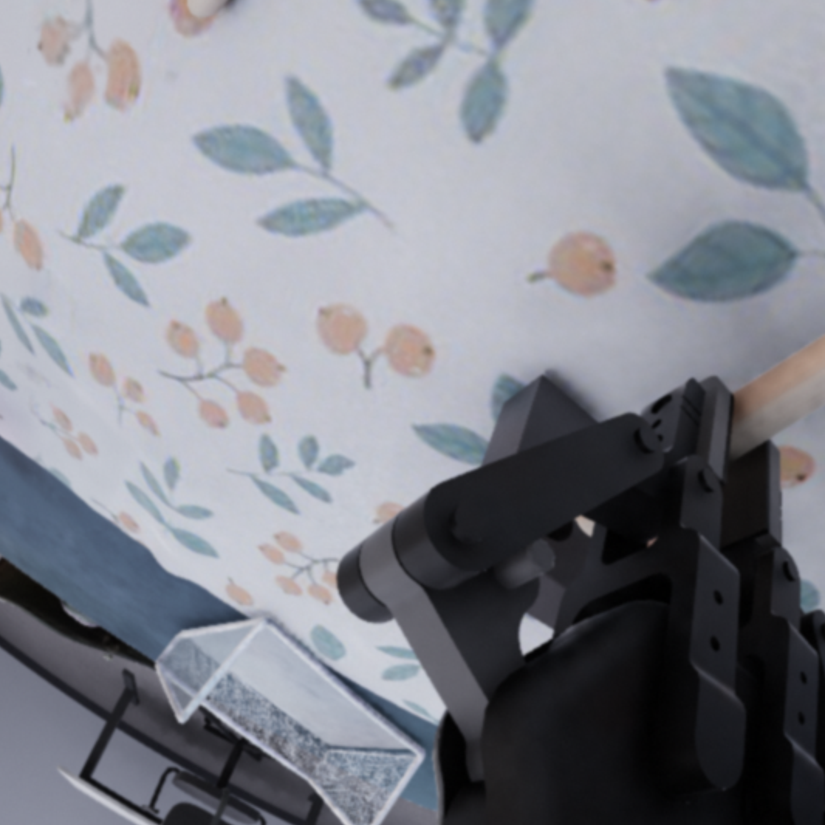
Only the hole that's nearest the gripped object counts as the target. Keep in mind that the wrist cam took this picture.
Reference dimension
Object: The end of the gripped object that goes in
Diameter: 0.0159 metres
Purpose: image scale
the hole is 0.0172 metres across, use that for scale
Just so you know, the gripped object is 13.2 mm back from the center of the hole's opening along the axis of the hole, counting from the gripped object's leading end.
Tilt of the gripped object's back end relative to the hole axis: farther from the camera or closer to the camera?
farther
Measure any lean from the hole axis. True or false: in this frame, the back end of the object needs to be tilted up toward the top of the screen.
False
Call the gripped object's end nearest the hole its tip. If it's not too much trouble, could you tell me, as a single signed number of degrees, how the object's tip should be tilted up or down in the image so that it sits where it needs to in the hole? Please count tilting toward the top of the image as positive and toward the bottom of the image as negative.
+4°
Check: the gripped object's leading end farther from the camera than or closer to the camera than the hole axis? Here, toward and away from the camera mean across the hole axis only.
closer
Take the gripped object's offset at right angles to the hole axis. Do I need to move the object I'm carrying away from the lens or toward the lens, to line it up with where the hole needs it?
I need to move it away from the lens.
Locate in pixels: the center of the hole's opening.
x=553, y=515
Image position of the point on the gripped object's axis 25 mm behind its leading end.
x=649, y=478
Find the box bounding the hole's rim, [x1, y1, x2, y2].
[532, 490, 572, 541]
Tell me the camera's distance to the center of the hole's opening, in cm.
20.6 cm
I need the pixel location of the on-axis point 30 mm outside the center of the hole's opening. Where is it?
x=624, y=476
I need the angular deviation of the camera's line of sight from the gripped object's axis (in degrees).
59
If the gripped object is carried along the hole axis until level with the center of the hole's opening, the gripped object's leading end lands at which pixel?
x=553, y=536
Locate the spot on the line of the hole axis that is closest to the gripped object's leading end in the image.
x=582, y=499
